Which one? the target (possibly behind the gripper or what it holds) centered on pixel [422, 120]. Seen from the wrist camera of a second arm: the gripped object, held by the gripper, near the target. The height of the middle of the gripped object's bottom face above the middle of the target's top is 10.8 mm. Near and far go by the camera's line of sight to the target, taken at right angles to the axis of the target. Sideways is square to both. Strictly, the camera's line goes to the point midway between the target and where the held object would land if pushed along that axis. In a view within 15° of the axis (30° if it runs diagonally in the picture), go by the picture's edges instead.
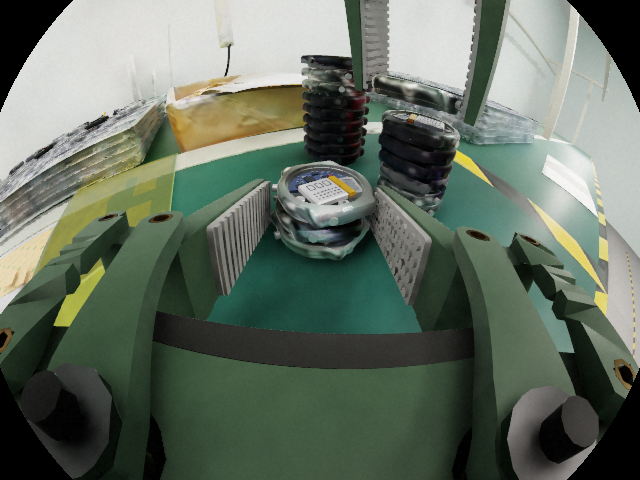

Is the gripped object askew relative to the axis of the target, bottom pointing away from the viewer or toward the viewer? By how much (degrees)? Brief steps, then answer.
If it were straight, the gripped object would be seen about 83° from end-on
It's seen about 87° from end-on
Its back end leans 87 - 83 = 4° away from the viewer, so its bottom points toward the viewer
So: Toward, 4°
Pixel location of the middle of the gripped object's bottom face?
(415, 102)
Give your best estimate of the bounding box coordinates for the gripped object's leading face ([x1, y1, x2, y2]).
[372, 91, 456, 116]
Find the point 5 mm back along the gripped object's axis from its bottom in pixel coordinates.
(417, 92)
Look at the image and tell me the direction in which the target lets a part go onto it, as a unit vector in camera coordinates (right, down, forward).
[-0.04, 0.72, 0.70]
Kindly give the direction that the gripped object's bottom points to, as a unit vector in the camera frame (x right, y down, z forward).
[-0.10, 0.76, 0.65]
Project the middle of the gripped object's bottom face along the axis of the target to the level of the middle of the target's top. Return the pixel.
(411, 121)
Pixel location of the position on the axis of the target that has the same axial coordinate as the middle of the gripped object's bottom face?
(426, 102)
